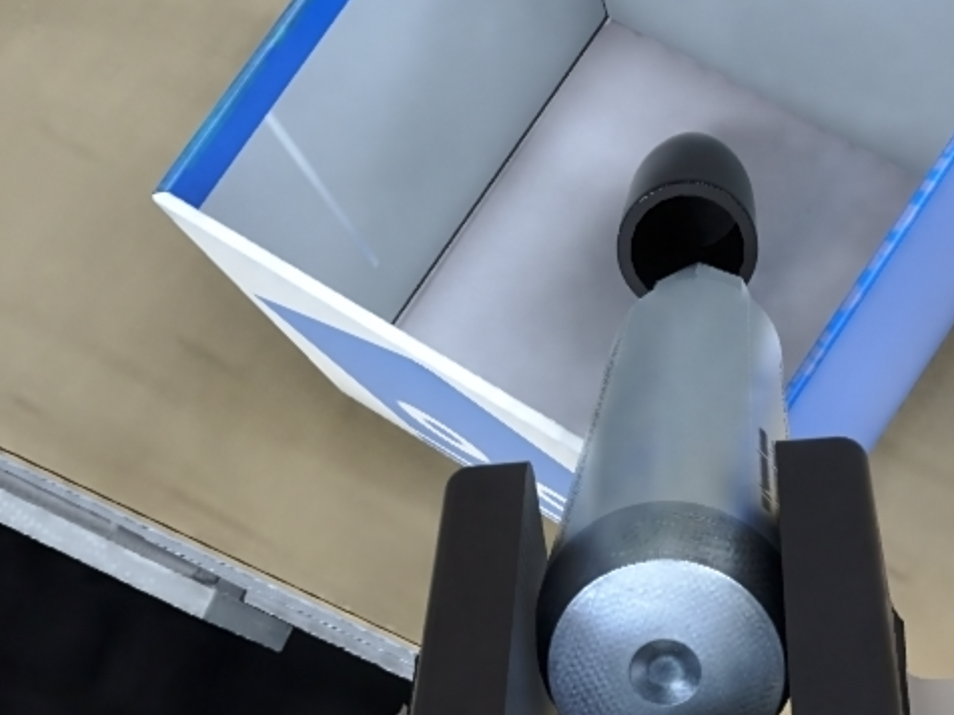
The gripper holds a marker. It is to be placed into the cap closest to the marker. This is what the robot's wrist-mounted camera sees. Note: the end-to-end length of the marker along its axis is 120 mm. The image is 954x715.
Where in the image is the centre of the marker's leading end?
(701, 321)
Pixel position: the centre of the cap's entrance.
(687, 250)
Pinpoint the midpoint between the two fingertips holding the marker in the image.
(670, 559)
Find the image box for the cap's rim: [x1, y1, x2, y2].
[630, 194, 744, 304]
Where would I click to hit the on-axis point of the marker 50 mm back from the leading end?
(689, 423)
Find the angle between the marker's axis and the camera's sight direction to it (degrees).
13 deg
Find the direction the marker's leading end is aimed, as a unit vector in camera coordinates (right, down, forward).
[0.08, -0.32, 0.94]
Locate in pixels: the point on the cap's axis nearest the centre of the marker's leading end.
(681, 325)
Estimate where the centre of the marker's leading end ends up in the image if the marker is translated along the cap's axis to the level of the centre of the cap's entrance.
(704, 247)
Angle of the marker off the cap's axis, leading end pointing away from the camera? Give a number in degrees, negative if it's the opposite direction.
6
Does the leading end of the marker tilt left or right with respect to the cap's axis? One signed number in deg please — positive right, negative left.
1
